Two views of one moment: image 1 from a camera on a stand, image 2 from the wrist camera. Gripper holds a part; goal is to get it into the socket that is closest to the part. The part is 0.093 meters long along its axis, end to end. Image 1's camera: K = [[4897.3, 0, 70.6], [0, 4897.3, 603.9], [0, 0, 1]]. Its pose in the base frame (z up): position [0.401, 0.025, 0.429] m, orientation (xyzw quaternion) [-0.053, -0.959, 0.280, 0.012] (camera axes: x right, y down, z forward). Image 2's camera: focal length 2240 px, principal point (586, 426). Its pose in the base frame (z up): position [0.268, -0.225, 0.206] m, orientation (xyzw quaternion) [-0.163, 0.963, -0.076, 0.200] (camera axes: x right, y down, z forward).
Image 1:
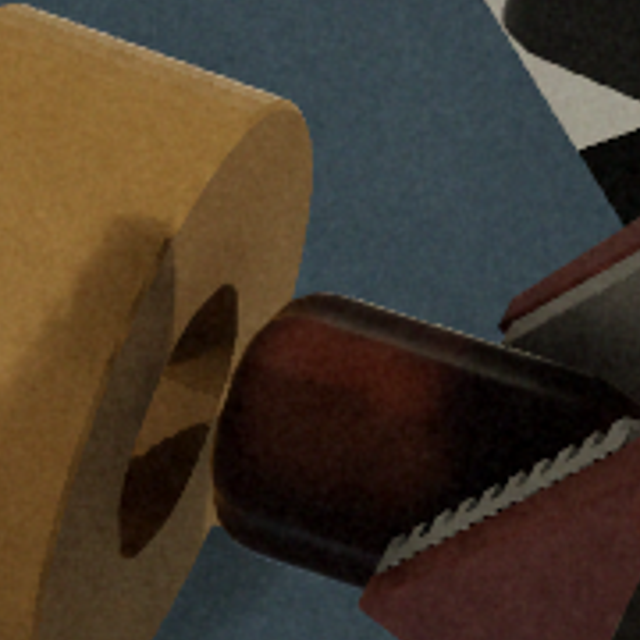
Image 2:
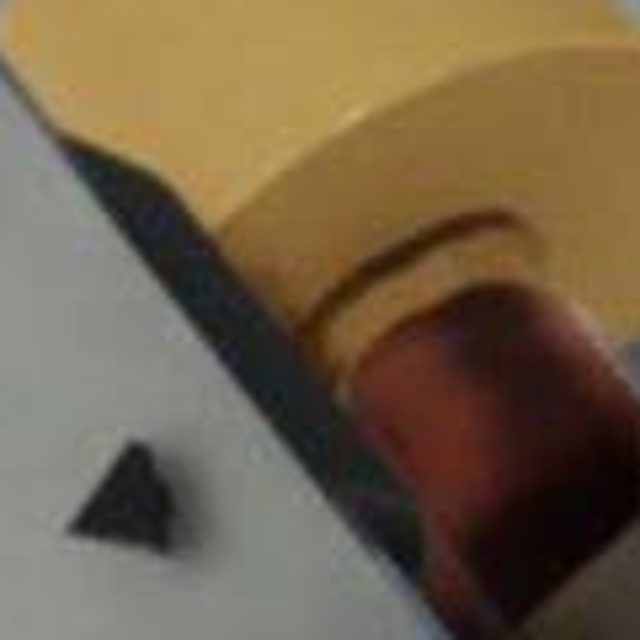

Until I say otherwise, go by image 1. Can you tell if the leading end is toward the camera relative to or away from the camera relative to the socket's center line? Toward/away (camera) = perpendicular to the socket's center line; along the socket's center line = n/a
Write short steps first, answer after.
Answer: Image 1: leading end at (245, 407), socket at (178, 421)
Image 2: leading end at (432, 363), socket at (411, 330)
Let g be the gap along the axis, d the offset away from image 1's camera, and s the offset downward in image 1
s ≈ -3.6 mm
In image 1 it looks 5.5 mm out along the axis: 0.97 g + 0.23 d = 5.5
In image 2 it looks -0.3 mm across the axis (right is positive): 0.69 d - 0.72 s = -0.3
Solving: g = 6.7 mm, d = -4.2 mm
Answer: Toward
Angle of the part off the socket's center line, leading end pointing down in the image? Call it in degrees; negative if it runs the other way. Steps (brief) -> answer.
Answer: Leading end at (245, 407)
20 mm back along its center line: (437, 470)
If it were straight, that would be at (436, 480)
The difference has a component of 9.1 px up in the image
At about 10.51 px/mm, that's 9.1 / 10.51 = 0.9 mm
Its rear end leans asin(0.9 / 20) = 3° that way, so its leading end points down in the image
Answer: 3
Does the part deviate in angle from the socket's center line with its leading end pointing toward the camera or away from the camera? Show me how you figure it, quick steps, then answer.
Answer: If it were straight, the part would be seen about 78° from end-on
It's seen about 74° from end-on
Its rear end leans 78 - 74 = 4° toward the camera, so its leading end points away from the camera
Answer: Away
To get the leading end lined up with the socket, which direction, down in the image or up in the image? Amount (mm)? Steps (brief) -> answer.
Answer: Leading end at (245, 407), socket at (178, 421)
Gap along the axis ≈ 6.6 mm
Pushed straight in, it lands at (183, 383)
Its miss has a component of 36.9 px up in the image
Scale that way ≈ 10.31 px/mm
Offset = 36.9 / 10.31 = 3.6 mm
Answer: 3.6 mm down
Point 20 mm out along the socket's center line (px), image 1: (367, 493)
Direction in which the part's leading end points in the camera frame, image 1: [-0.90, -0.31, 0.30]
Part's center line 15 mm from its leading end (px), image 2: (526, 493)
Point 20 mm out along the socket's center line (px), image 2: (538, 501)
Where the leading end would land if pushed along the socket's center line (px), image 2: (391, 308)
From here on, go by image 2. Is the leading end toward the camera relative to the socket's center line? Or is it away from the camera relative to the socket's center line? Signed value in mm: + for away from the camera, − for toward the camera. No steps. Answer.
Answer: -5.4
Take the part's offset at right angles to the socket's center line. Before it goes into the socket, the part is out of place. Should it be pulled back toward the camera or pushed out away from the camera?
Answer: Pushed out
